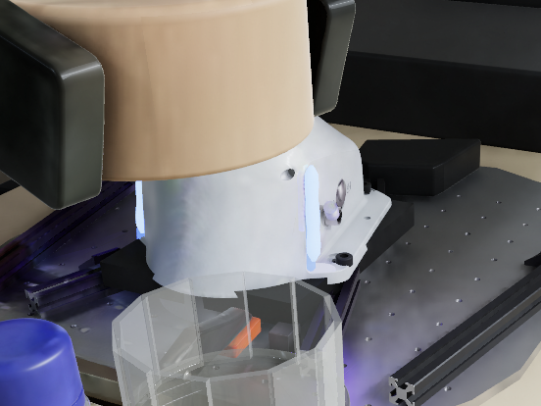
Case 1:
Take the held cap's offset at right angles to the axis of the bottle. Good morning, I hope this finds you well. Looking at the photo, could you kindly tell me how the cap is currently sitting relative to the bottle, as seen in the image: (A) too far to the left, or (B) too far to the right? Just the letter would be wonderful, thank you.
A
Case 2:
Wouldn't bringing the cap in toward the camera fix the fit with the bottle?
Yes
